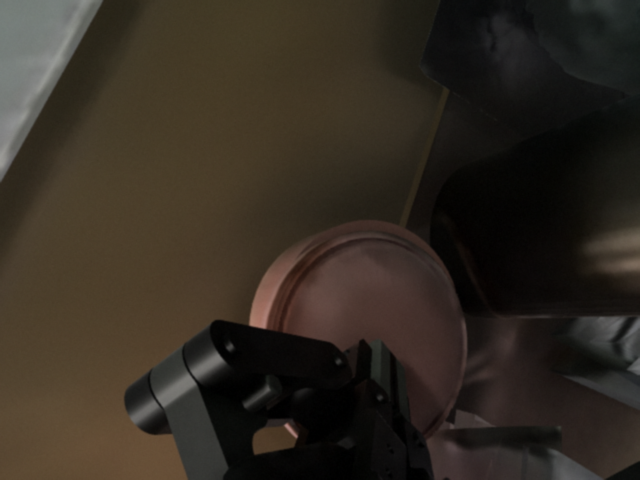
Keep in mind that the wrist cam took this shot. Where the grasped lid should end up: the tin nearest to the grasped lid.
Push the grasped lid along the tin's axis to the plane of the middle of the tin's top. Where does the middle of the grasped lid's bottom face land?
(358, 342)
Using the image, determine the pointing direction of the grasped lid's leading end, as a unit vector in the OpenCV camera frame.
[-0.41, 0.15, 0.90]
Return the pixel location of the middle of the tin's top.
(374, 325)
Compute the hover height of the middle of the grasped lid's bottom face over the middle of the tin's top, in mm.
3.7 mm
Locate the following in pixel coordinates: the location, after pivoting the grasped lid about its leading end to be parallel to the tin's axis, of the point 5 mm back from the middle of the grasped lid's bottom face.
(368, 343)
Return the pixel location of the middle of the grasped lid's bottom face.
(363, 343)
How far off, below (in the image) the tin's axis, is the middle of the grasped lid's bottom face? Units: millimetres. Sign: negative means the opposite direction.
7.1
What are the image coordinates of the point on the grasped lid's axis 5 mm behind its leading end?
(369, 343)
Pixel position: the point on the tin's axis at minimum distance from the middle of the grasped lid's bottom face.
(378, 325)
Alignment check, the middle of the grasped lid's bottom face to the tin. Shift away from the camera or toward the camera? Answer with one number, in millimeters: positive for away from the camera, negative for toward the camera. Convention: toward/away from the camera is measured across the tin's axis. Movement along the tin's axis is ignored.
6.8
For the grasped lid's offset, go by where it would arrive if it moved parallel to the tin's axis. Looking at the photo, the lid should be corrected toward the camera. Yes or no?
No
